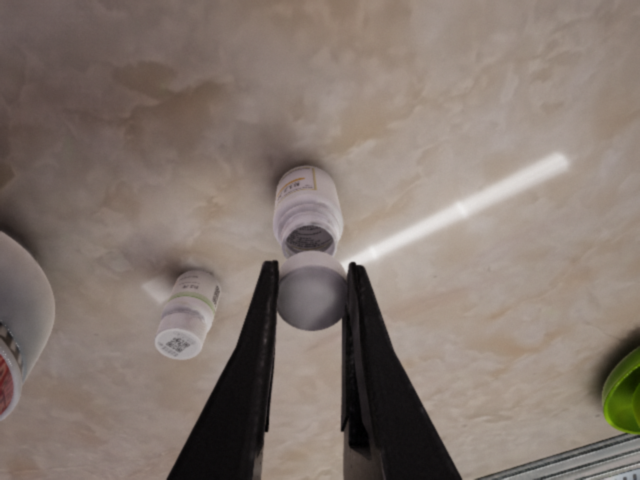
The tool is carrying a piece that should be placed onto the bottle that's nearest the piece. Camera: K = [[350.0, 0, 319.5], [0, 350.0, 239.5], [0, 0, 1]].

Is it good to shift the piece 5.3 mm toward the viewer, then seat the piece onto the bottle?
Not yet. Tilt the piece's back end 10° away from the viewer, pivoting on its leading end. Then make that move, and slide it straight on.
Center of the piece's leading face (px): (311, 283)
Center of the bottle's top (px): (309, 247)
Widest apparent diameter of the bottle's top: 56 px
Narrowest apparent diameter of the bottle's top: 46 px
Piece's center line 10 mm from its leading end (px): (312, 296)
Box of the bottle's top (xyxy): [281, 222, 337, 269]
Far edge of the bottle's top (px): (311, 269)
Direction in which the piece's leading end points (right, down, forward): [-0.05, -0.37, 0.93]
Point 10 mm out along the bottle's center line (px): (310, 260)
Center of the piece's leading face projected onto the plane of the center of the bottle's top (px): (310, 257)
